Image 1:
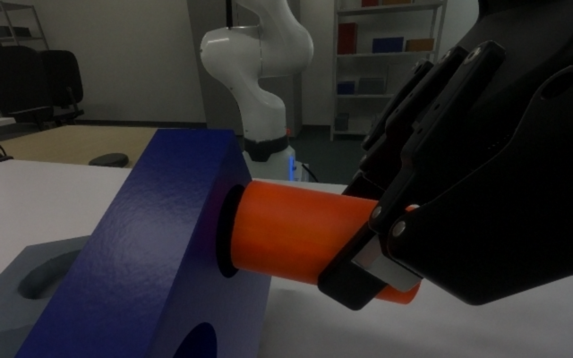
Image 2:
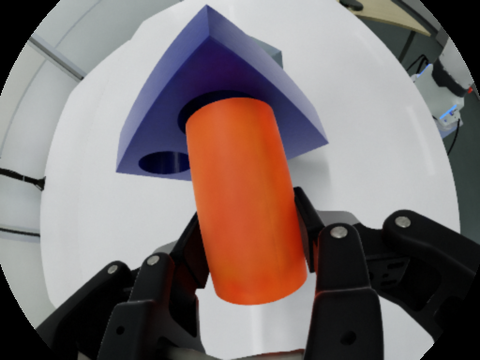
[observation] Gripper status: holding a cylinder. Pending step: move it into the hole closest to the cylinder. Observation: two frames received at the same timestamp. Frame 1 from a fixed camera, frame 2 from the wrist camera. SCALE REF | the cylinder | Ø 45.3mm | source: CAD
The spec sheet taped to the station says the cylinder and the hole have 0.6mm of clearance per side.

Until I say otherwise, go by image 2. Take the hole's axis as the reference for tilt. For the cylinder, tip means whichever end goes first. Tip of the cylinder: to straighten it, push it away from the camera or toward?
Away

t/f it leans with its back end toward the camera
false

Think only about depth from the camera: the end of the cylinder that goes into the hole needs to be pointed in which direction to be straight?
Away from the camera

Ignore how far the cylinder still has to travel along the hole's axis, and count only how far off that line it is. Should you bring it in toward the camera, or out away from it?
Out away from it

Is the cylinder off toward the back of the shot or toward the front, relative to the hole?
Toward the front

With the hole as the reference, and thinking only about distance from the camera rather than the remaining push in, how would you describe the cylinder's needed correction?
Further from the camera

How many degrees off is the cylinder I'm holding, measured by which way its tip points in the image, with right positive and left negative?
-2°

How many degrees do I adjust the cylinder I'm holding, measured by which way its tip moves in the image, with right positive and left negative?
2°

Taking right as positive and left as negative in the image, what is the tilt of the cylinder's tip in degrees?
-2°

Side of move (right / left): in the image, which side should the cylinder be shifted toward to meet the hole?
Left

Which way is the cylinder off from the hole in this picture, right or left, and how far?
Right, 4.4 mm

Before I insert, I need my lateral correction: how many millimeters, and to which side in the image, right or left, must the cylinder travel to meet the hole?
4.4 mm, left
